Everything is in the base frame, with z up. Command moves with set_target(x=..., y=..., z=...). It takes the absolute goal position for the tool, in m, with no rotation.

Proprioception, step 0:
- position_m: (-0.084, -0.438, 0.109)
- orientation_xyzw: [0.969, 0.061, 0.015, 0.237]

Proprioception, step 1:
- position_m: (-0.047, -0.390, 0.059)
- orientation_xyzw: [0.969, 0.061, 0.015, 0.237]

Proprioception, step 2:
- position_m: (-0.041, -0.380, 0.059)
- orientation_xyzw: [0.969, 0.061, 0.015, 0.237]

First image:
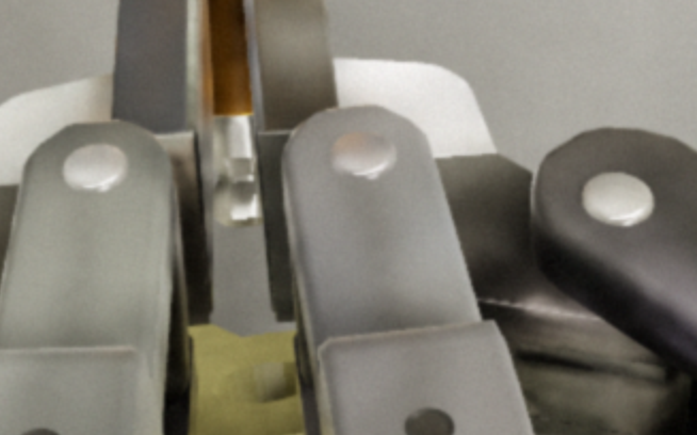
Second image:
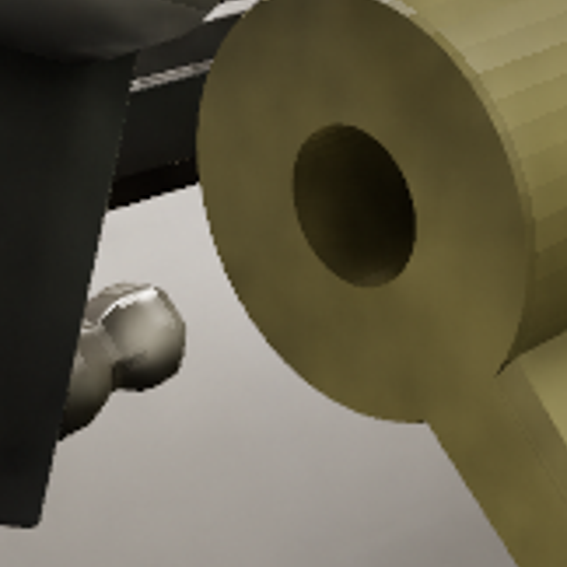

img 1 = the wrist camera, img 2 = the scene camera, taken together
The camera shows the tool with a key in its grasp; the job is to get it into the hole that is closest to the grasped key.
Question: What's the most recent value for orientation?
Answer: [0.969, 0.061, 0.015, 0.237]
